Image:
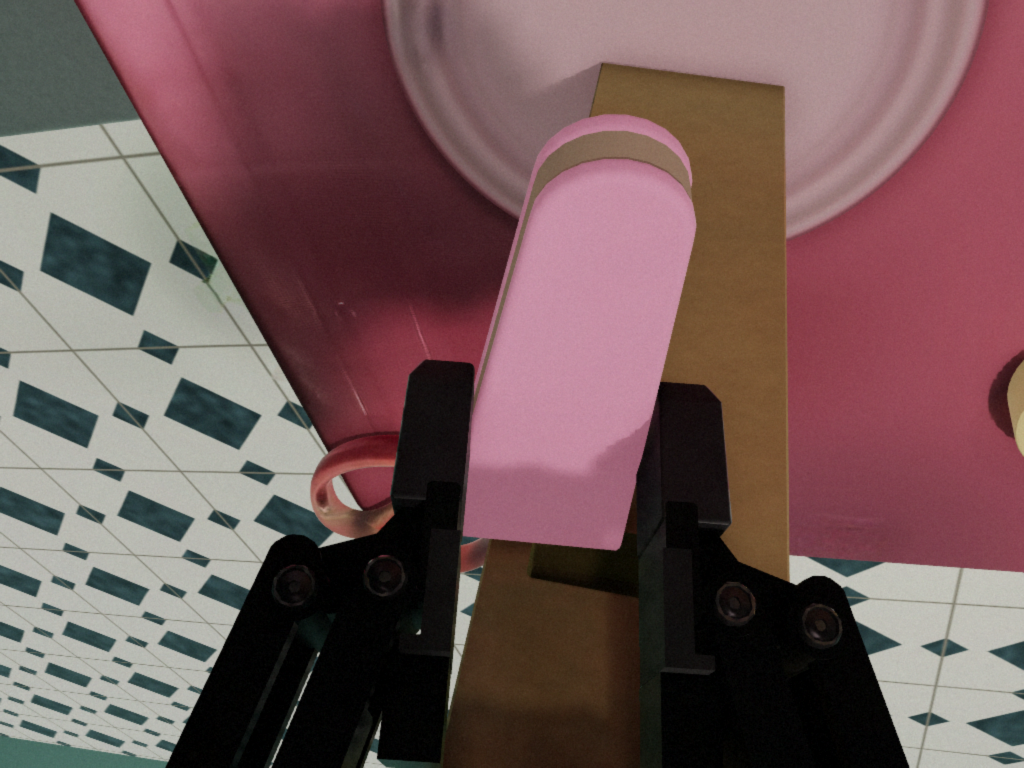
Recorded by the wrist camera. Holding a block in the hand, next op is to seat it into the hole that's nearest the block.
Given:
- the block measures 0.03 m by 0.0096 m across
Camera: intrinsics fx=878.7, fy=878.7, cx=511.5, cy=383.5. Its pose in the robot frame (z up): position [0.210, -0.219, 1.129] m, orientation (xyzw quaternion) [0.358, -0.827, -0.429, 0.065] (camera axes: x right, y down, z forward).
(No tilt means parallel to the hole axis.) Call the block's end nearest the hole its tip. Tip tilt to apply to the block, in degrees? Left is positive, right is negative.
-5.2°
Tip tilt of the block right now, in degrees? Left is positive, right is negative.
+5.2°
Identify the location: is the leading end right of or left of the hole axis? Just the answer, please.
left
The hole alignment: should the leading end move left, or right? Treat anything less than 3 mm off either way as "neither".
right
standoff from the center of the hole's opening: 5 mm
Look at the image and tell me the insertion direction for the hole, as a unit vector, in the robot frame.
[-0.64, 0.77, 0.00]
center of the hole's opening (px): [624, 562]
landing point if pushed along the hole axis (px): [530, 533]
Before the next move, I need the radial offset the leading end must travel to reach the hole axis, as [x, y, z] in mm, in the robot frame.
[-13.0, -10.8, 2.2]
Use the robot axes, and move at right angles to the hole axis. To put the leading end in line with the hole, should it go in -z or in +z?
+z
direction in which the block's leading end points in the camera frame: [-0.11, 0.57, 0.81]
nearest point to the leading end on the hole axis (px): [628, 549]
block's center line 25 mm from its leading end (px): [552, 443]
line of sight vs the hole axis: 29.0 degrees
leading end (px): [531, 518]
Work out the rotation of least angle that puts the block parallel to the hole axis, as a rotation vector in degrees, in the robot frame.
[2, 2, 5]
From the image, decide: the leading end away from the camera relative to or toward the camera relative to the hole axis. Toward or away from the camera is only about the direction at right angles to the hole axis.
away
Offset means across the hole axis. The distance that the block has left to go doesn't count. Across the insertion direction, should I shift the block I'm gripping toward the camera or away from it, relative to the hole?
I should shift it toward the camera.
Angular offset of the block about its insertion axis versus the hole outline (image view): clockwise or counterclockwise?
counterclockwise
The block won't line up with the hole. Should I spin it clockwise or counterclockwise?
Spin it 7.8° clockwise.
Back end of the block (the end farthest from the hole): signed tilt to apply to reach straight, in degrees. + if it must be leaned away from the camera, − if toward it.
3.2°
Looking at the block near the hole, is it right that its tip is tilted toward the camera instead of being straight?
No
